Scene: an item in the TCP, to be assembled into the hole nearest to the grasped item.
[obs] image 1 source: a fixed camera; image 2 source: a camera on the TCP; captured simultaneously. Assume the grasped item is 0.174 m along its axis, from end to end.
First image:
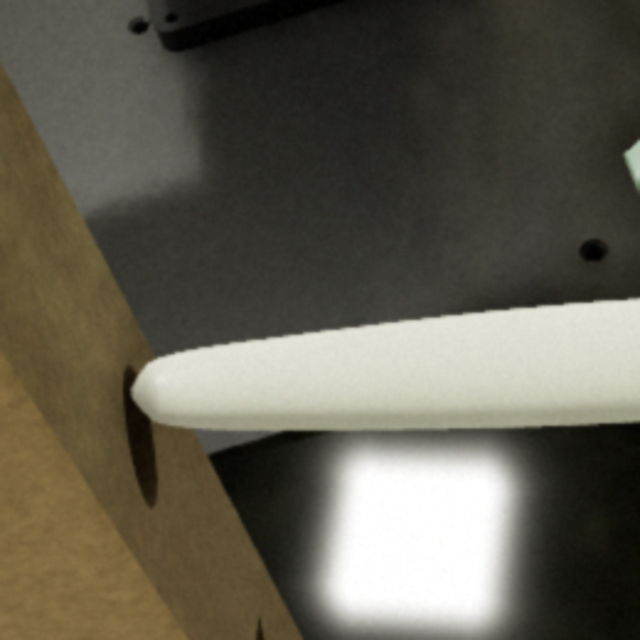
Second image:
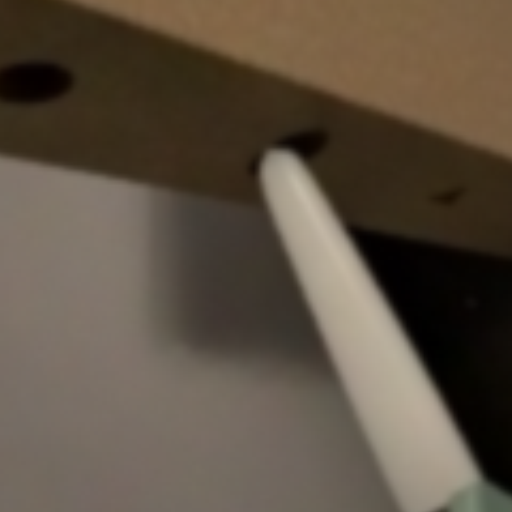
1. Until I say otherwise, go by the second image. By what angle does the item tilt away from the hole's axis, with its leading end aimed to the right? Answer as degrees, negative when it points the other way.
-14
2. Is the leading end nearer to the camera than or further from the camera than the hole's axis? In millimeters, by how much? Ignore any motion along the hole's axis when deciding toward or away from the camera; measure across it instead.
Nearer, 4.3 mm
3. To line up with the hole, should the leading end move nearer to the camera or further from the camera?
Further
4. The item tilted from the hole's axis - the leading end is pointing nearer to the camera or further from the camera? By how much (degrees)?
Nearer, 13 deg
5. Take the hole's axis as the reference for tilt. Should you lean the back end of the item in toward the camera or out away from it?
toward
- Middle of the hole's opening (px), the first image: [140, 435]
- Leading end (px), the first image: [132, 393]
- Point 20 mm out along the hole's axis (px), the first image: [358, 383]
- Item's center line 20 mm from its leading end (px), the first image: [358, 378]
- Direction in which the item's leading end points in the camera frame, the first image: [-0.98, 0.09, -0.18]
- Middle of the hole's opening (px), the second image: [289, 153]
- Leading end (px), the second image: [270, 150]
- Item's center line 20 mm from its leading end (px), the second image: [338, 288]
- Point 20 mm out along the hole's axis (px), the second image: [319, 293]
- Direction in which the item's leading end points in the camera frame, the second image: [-0.46, -0.86, 0.21]
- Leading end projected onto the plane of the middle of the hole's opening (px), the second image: [269, 144]
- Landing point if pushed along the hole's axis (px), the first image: [121, 395]
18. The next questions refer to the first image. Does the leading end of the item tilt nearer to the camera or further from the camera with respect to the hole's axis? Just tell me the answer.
Nearer
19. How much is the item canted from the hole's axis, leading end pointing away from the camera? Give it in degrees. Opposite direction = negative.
-17
